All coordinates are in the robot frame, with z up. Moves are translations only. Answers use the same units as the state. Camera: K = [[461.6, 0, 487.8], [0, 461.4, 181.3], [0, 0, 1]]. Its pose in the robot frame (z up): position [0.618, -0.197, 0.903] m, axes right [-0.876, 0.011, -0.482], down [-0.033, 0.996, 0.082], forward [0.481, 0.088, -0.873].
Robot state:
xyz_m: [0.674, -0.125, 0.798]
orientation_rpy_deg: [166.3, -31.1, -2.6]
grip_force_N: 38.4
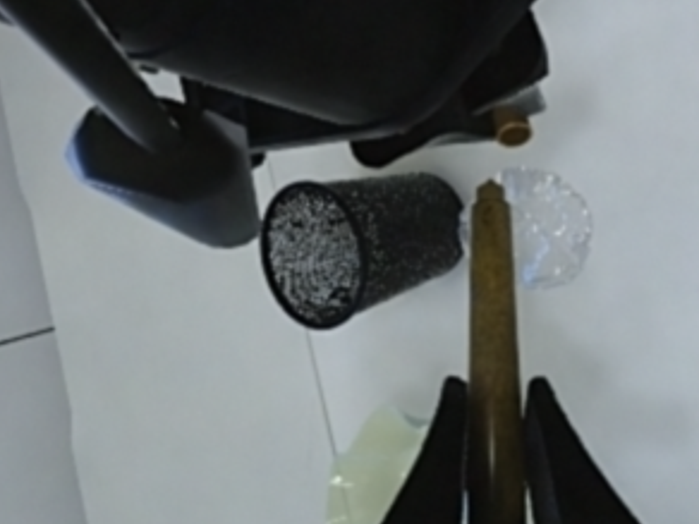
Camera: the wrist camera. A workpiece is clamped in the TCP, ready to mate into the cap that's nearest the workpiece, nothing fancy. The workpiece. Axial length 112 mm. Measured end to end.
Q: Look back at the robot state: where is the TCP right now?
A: [0.674, -0.125, 0.798]
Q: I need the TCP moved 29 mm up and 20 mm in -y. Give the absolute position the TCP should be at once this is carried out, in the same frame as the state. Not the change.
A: [0.674, -0.145, 0.827]
